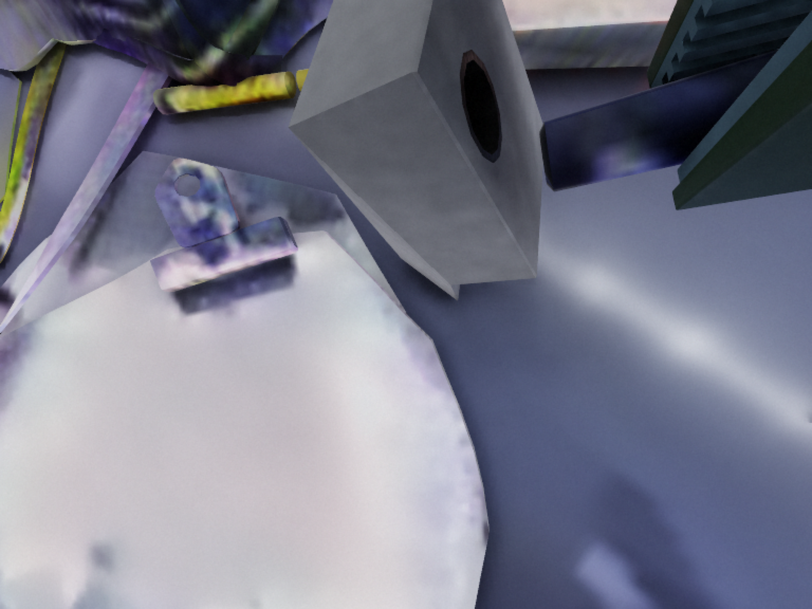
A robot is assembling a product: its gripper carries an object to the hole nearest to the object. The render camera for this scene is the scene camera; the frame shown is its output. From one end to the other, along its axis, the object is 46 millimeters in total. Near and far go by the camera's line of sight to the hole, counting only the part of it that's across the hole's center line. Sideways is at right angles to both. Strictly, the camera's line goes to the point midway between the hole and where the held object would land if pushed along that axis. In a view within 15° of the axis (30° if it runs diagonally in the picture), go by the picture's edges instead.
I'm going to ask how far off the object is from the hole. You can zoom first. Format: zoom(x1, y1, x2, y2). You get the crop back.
zoom(400, 0, 790, 390)
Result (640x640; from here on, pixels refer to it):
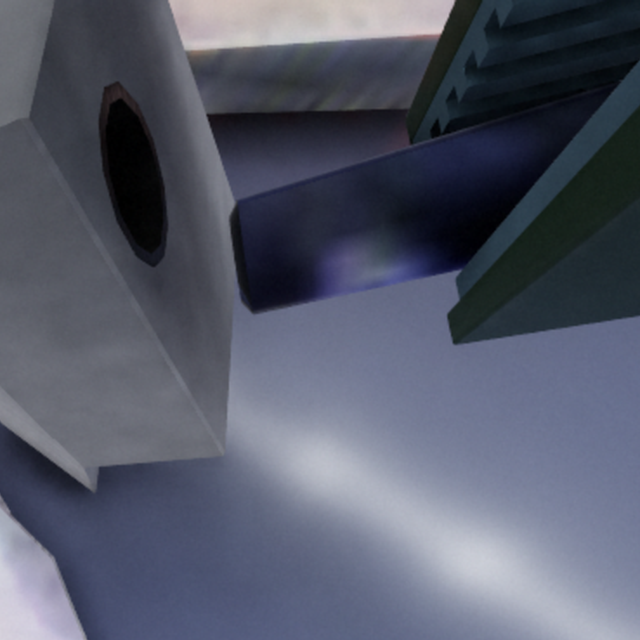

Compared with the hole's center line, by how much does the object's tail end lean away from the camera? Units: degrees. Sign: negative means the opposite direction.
+10

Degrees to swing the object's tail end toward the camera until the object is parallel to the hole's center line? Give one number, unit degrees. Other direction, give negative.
+10
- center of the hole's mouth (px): (137, 179)
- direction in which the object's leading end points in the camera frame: [-0.91, 0.12, 0.40]
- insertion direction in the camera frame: [-0.84, 0.05, 0.54]
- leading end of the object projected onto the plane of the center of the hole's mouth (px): (146, 283)
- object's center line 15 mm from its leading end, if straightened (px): (390, 223)
